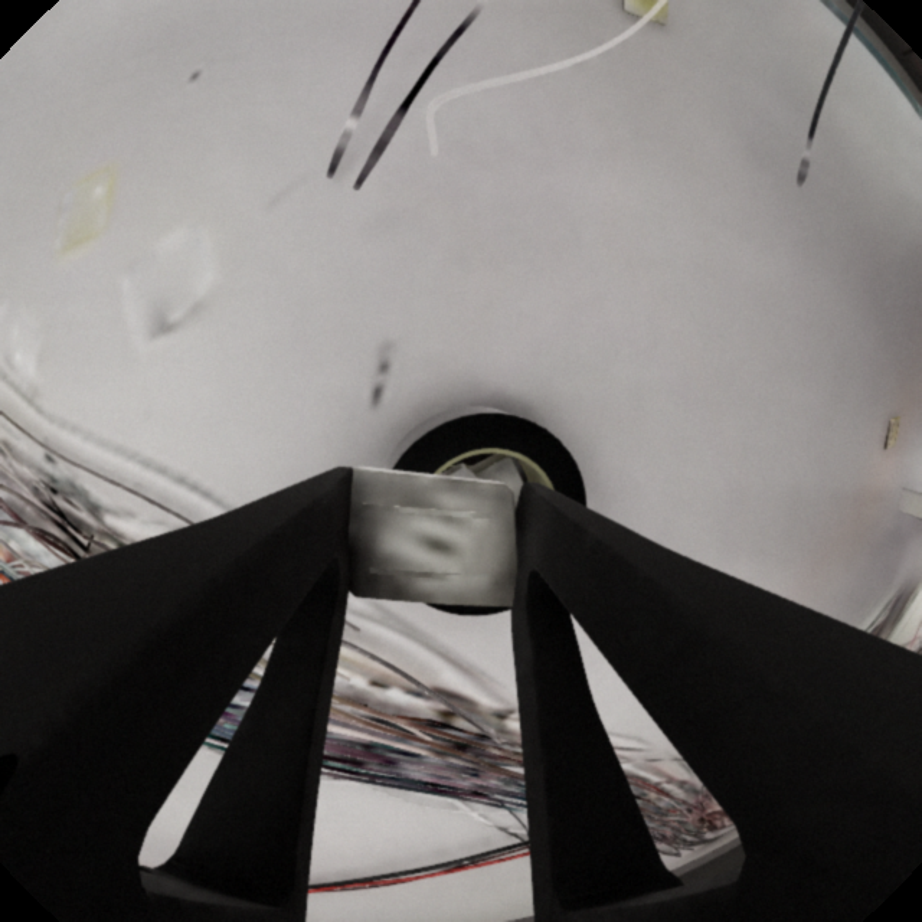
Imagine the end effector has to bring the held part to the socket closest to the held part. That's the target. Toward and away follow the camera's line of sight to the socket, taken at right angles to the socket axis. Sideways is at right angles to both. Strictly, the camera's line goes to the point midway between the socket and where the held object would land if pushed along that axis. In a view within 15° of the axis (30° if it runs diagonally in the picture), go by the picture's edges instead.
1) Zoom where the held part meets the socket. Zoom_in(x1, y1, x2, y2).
zoom_in(180, 190, 710, 720)
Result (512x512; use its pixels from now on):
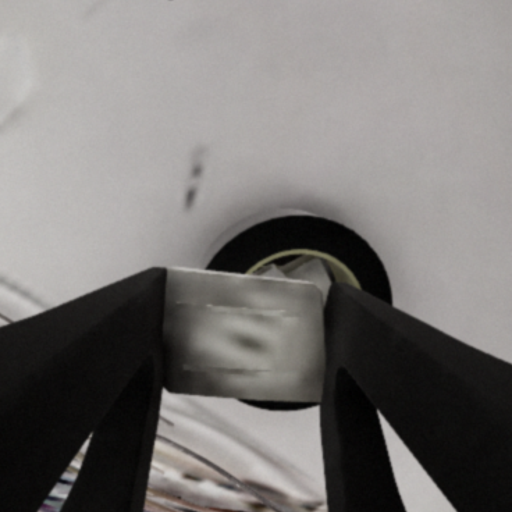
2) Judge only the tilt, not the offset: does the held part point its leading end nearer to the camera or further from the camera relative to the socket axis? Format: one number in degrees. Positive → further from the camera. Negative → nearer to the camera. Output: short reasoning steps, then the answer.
Leading end at (244, 329)
10 mm back along its center line: (246, 341)
If it were straight, that would be at (252, 352)
The difference has a component of 11.9 px nearer to the camera
At about 5.84 px/mm, that's 11.9 / 5.84 = 2.0 mm
Its tail end leans asin(2.0 / 10) = 12° that way, so its leading end points further from the camera
So: 12
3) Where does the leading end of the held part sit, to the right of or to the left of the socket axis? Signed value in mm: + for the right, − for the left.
-10.8
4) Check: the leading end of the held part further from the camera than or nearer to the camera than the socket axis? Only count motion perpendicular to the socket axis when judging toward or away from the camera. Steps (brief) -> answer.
Leading end at (244, 329), socket at (297, 321)
Gap along the axis ≈ 32.1 mm
Pushed straight in, it lands at (229, 284)
Its miss has a component of 65.8 px nearer to the camera
Scale that way ≈ 3.6 px/mm
Offset = 65.8 / 3.6 = 18.3 mm
So: Nearer
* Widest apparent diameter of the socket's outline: 137 px
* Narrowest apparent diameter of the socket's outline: 124 px
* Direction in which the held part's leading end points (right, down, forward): [-0.09, -0.02, 1.00]
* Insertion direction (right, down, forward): [-0.18, -0.20, 0.96]
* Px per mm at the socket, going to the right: 3.7
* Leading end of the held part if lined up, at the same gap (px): (336, 376)
